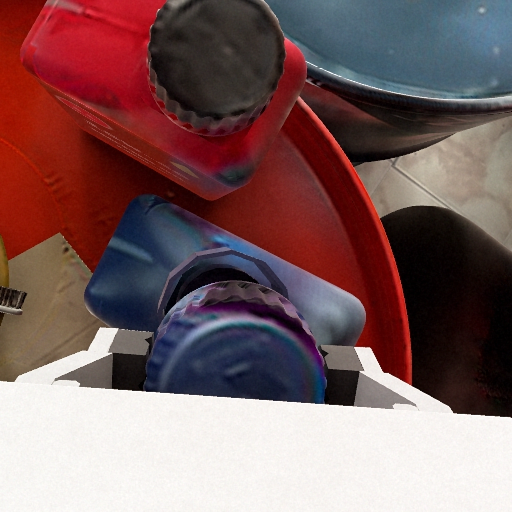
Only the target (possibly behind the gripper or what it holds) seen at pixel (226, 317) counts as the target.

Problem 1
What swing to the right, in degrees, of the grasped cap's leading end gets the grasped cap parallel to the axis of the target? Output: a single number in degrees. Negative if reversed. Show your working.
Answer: Leading end at (233, 363)
20 mm back along its center line: (235, 381)
If it were straight, that would be at (242, 381)
The difference has a component of 6.8 px to the left
At about 3.85 px/mm, that's 6.8 / 3.85 = 1.8 mm
Its rear end leans asin(1.8 / 20) = 5° that way, so its leading end points to the right
Final answer: -5

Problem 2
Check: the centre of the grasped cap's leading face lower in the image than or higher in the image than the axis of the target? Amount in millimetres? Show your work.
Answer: Leading end at (233, 363), target at (226, 317)
Gap along the axis ≈ 13.5 mm
Pushed straight on, it lands at (229, 353)
Its miss has a component of 35.4 px toward the bottom of the picture
Scale that way ≈ 3.15 px/mm
Offset = 35.4 / 3.15 = 11.2 mm
Final answer: Lower, 11.2 mm
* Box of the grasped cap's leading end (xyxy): [150, 280, 315, 444]
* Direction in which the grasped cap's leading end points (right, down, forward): [-0.06, -0.06, 1.00]
